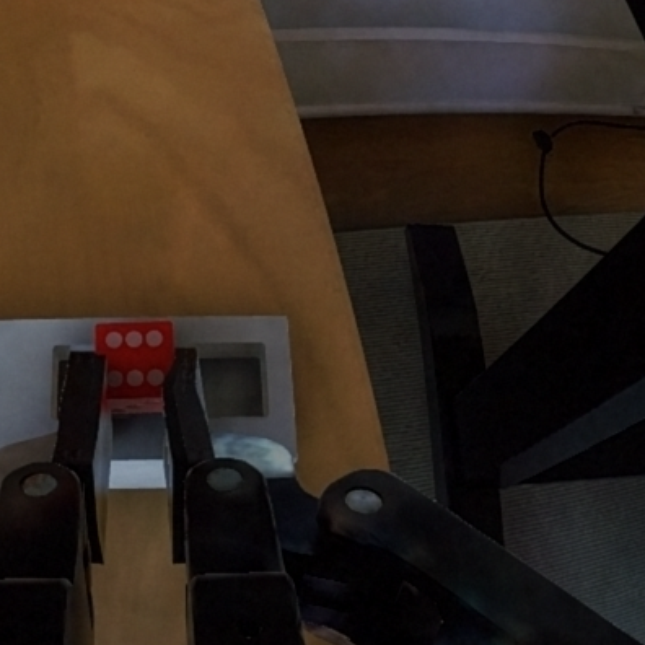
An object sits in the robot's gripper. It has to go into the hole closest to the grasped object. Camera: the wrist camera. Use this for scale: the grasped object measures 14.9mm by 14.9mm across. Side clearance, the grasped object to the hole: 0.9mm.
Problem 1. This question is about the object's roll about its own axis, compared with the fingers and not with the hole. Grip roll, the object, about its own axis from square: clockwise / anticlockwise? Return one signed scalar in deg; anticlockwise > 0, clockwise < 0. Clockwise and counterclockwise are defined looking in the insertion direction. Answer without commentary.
0.0
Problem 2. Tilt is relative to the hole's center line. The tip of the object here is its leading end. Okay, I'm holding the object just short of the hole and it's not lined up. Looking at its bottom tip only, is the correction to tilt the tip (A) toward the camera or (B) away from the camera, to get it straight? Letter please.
A
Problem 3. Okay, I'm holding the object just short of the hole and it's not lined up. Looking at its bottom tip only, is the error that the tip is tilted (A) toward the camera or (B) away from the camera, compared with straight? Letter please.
B
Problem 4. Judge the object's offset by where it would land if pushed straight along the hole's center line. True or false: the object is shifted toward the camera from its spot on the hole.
True
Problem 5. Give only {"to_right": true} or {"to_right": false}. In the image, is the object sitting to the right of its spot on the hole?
{"to_right": true}
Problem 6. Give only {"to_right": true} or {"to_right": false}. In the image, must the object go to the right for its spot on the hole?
{"to_right": false}
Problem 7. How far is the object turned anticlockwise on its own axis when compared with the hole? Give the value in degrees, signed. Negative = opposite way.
1.2
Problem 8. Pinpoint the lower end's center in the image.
(137, 377)
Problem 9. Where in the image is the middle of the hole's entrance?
(90, 381)
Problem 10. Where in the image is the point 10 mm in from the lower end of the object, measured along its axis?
(135, 365)
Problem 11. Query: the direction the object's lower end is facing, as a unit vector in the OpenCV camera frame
[0.02, 0.23, 0.97]
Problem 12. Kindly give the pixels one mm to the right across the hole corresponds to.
4.7
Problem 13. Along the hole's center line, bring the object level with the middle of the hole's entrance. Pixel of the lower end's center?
(138, 383)
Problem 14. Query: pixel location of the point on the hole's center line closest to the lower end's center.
(89, 375)
